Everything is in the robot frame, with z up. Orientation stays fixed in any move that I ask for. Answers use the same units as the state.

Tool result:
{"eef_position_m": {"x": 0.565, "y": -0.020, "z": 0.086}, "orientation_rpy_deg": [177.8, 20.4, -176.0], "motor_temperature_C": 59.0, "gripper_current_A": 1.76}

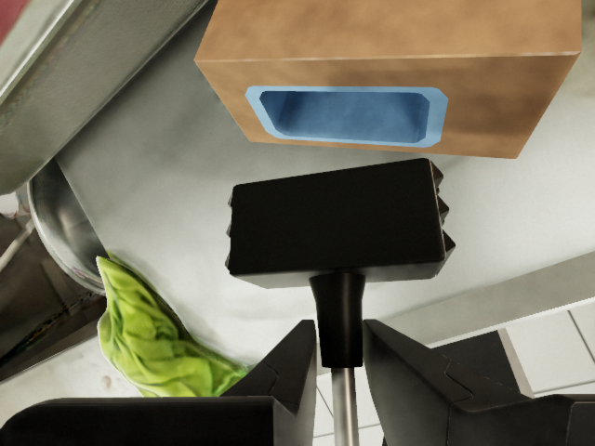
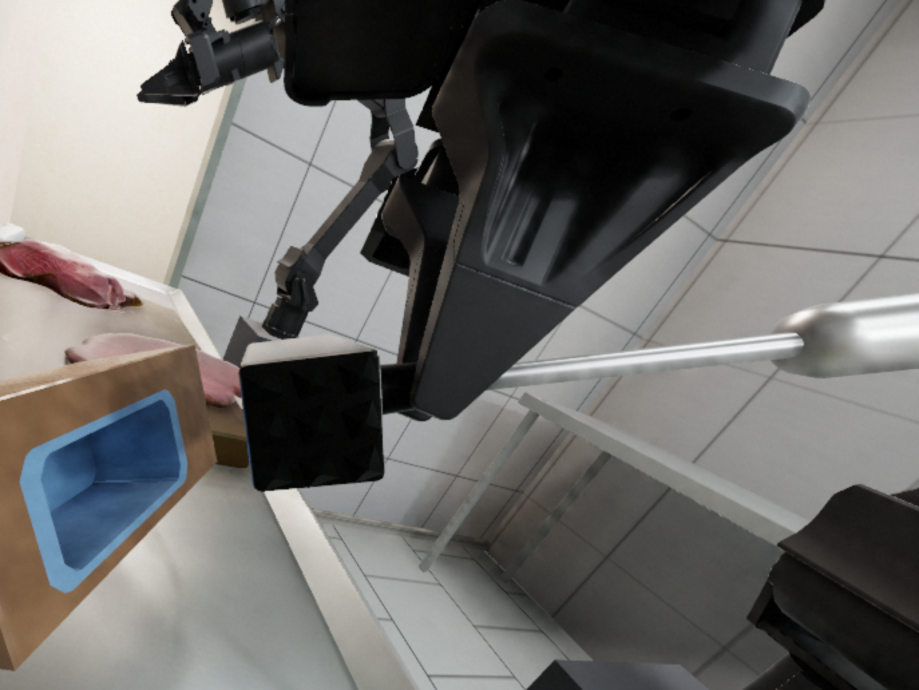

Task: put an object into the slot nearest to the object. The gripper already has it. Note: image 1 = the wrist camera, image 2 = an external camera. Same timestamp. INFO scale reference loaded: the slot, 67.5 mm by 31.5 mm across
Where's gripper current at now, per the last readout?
1.76 A
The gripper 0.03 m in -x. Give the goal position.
{"x": 0.535, "y": -0.020, "z": 0.086}
